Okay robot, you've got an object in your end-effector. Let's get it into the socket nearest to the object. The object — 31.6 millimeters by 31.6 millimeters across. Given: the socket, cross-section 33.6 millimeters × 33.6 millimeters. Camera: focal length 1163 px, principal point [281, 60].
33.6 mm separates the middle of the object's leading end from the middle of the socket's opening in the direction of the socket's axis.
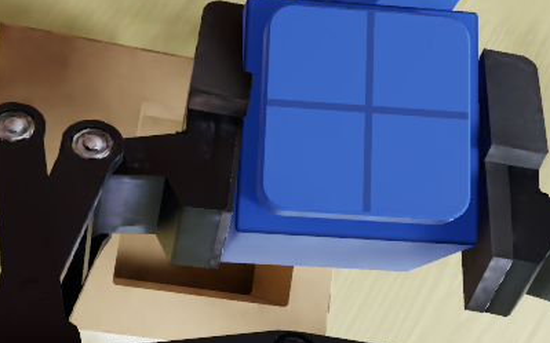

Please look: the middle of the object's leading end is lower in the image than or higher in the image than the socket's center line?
higher
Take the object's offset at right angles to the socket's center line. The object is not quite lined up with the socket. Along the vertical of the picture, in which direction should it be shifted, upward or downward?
Downward
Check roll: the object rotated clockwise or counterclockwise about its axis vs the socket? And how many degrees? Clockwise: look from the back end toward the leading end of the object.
counterclockwise, 4 deg
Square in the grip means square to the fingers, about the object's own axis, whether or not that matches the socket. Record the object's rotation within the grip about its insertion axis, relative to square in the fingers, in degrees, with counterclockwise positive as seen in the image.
+6°
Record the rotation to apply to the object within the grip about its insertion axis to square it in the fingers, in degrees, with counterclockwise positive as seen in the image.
-6°
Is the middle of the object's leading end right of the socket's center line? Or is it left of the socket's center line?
right
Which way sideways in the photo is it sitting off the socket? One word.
right
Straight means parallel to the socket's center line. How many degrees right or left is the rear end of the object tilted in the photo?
10° left.
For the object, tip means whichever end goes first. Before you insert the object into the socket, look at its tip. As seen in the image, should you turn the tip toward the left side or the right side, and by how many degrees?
The left side, 10 degrees
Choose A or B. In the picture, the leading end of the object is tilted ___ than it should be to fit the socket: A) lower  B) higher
A
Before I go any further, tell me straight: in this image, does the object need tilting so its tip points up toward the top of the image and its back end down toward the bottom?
Yes
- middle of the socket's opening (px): [215, 205]
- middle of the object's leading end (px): [316, 167]
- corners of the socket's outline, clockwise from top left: [142, 101], [312, 131], [287, 307], [111, 284]
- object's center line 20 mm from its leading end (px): [337, 144]
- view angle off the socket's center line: 14 deg
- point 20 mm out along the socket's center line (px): [243, 206]
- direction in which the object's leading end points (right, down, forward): [-0.12, 0.26, 0.96]
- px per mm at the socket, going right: 5.2
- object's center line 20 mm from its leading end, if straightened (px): [360, 165]
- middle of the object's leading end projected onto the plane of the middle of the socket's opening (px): [259, 171]
